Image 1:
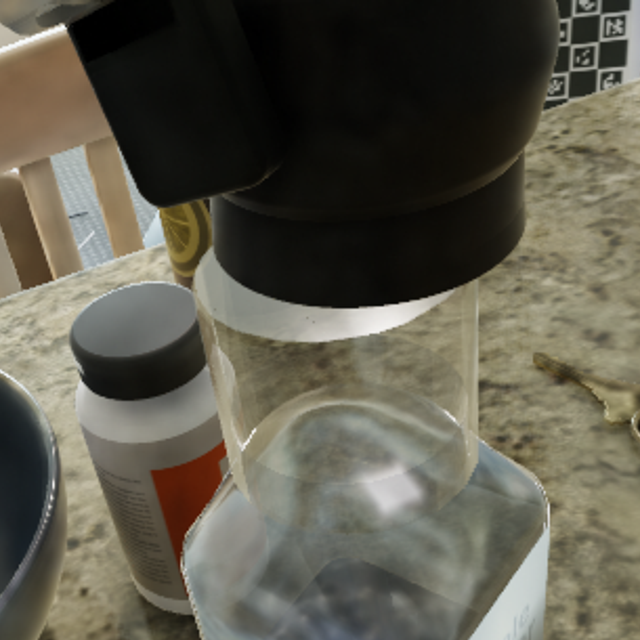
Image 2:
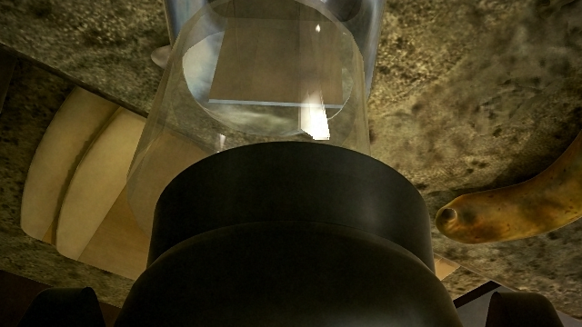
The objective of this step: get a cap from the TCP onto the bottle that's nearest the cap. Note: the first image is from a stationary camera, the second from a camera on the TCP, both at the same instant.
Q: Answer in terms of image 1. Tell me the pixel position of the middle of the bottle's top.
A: [328, 259]
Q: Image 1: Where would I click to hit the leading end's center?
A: [362, 224]
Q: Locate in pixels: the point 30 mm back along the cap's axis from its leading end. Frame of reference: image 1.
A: [353, 34]
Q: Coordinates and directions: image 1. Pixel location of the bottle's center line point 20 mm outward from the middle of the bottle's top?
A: [315, 141]
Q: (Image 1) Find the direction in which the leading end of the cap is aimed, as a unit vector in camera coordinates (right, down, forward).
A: [0.20, 0.77, 0.61]
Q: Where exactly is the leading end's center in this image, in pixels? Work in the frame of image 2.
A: [291, 235]
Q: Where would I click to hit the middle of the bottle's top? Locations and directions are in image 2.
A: [249, 217]
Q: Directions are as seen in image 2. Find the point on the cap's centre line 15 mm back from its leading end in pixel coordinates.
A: [289, 315]
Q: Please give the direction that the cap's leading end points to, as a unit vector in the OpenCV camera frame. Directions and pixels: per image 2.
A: [0.02, -0.74, 0.67]
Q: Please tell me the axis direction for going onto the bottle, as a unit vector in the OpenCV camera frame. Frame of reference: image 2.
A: [0.05, -0.72, 0.69]
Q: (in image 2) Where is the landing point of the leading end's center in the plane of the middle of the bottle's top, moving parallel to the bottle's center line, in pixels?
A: [292, 224]
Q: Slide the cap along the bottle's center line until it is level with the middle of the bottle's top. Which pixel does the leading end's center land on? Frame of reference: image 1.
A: [363, 237]
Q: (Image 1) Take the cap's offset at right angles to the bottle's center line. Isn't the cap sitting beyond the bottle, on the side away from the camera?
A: Yes
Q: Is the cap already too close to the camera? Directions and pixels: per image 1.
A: No
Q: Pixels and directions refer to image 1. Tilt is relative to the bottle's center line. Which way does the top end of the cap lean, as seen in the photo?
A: Right
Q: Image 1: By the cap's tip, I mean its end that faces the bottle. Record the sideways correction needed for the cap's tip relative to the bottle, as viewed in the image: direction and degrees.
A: Right, 2°
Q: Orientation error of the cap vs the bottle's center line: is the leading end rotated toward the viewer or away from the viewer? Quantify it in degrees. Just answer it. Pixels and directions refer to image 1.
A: Toward, 1°
